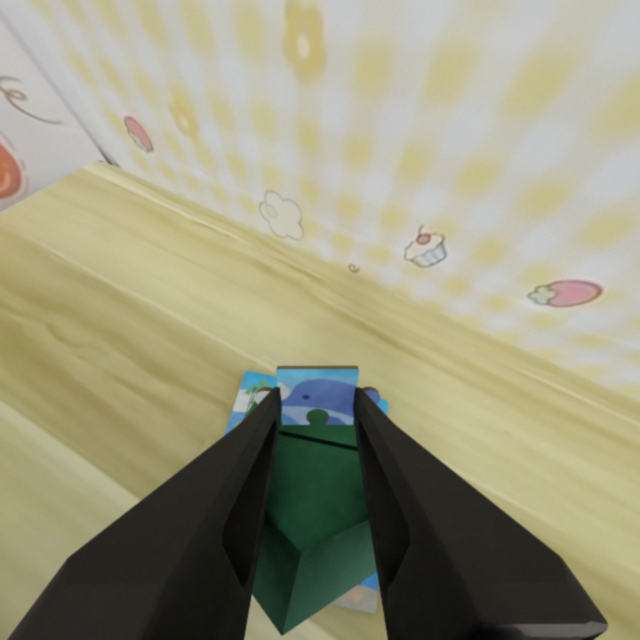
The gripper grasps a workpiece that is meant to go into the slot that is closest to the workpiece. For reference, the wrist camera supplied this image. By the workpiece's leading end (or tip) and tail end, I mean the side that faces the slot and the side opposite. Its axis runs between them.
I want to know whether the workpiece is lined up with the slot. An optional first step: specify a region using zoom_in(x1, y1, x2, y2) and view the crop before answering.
zoom_in(160, 300, 390, 530)
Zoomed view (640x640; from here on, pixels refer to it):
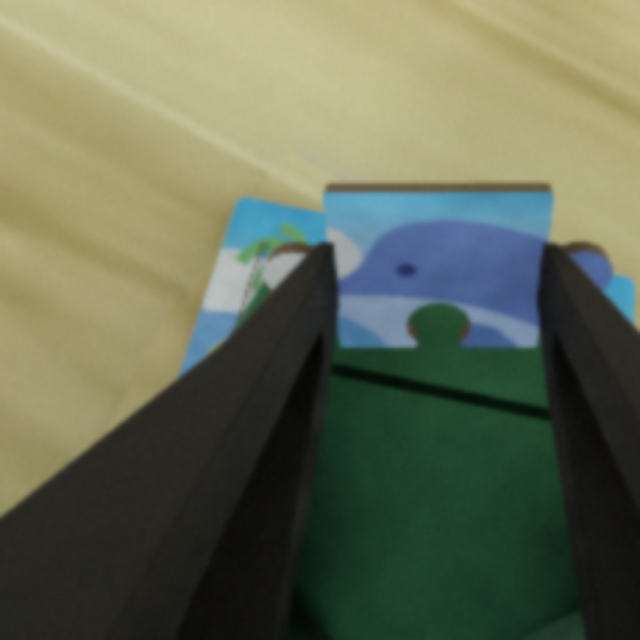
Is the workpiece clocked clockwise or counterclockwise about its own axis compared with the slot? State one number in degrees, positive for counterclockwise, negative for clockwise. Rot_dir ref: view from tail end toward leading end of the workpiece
5
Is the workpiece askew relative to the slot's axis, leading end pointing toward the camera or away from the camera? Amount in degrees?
Away, 17°
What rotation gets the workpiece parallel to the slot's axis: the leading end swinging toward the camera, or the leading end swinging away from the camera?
Toward
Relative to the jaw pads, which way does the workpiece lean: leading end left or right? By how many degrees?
0°
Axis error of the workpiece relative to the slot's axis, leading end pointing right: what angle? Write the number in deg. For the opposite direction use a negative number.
8
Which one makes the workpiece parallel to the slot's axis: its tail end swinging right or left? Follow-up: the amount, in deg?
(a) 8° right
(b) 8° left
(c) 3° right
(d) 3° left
a
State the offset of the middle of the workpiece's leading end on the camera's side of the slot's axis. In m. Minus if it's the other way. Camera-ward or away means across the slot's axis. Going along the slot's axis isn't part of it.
0.0033
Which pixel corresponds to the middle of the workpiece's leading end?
(438, 341)
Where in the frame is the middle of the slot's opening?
(426, 388)
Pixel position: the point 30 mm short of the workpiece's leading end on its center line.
(438, 229)
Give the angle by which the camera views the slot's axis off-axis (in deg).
50°
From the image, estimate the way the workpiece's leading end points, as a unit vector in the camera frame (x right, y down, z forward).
[0.00, 0.90, 0.44]
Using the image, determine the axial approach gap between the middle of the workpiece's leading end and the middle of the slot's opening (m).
0.0139 m
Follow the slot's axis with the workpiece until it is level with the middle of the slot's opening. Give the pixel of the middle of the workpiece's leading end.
(425, 400)
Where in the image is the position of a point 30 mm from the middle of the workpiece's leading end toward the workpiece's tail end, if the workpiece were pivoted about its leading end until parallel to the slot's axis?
(468, 206)
